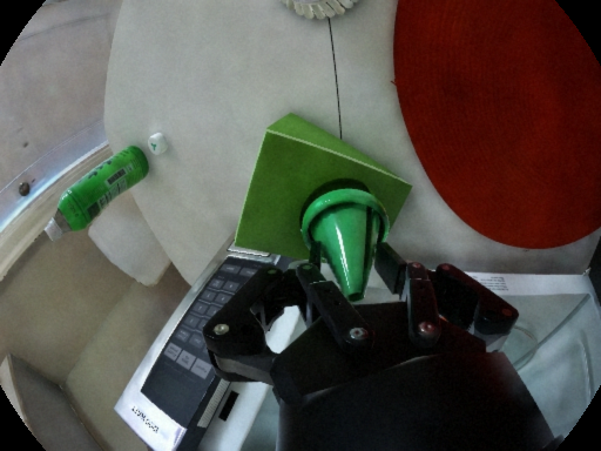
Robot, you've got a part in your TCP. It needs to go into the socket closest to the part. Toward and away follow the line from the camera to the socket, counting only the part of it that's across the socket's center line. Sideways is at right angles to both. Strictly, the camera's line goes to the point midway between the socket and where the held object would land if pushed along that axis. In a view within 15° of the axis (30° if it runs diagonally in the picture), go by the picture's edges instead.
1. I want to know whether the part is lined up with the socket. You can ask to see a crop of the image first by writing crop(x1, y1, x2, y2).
crop(200, 120, 430, 350)
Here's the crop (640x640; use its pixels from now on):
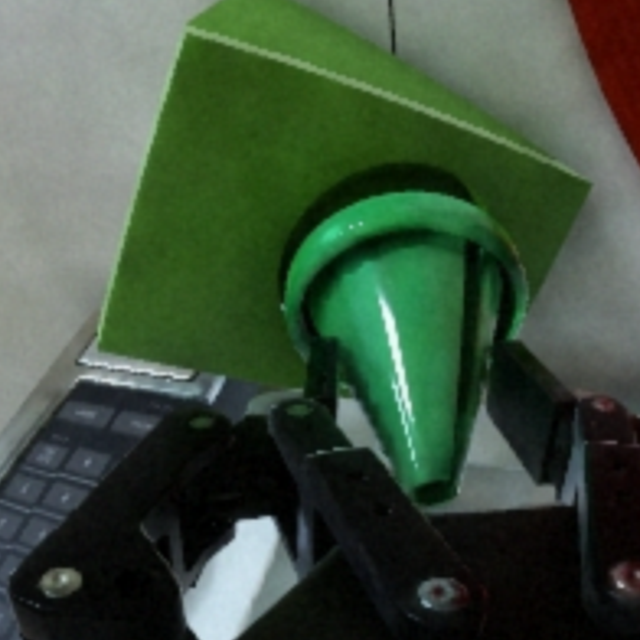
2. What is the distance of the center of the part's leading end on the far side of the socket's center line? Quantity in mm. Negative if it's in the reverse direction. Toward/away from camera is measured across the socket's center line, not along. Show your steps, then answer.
Leading end at [405, 293], socket at [392, 272]
Gap along the axis ≈ 10.4 mm
Pushed straight in, it lands at [393, 276]
Its miss has a component of 4.2 px away from the camera
Scale that way ≈ 2.7 px/mm
Offset = 4.2 / 2.7 = 1.6 mm
Final answer: 1.6
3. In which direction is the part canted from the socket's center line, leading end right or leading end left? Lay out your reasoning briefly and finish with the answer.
Leading end at [405, 293]
50 mm back along its center line: [424, 427]
If it were straight, that would be at [473, 397]
The difference has a component of 58.3 px left
At about 4.22 px/mm, that's 58.3 / 4.22 = 13.8 mm
Its tail end leans asin(13.8 / 50) = 16° that way, so its leading end points right
Final answer: Right
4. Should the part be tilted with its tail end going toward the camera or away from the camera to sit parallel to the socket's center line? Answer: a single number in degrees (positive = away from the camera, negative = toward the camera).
-2
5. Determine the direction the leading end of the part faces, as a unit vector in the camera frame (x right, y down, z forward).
[0.04, -0.64, 0.76]
